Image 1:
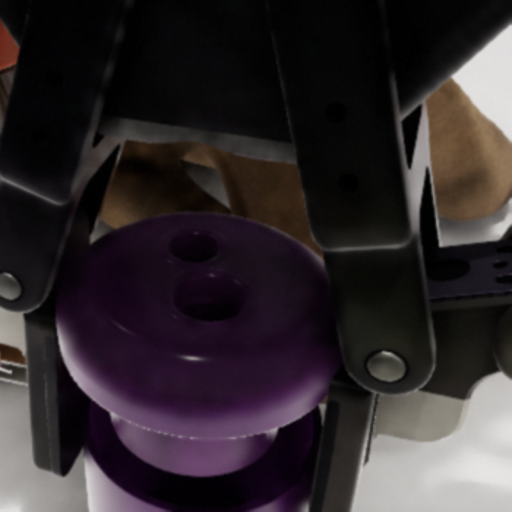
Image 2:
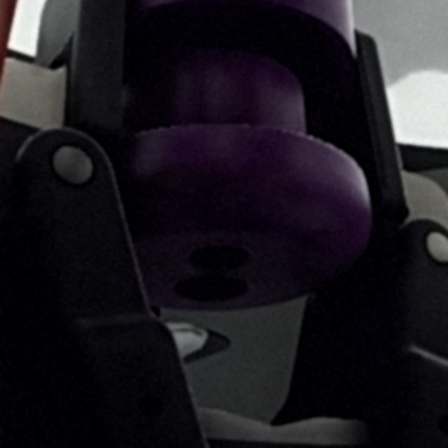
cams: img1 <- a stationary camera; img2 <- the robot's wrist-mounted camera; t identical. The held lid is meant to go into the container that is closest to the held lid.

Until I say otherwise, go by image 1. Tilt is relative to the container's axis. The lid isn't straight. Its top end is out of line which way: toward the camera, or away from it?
away

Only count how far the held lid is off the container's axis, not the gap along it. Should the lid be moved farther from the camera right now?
Yes

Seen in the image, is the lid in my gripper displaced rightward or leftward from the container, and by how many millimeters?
Leftward, 1 mm
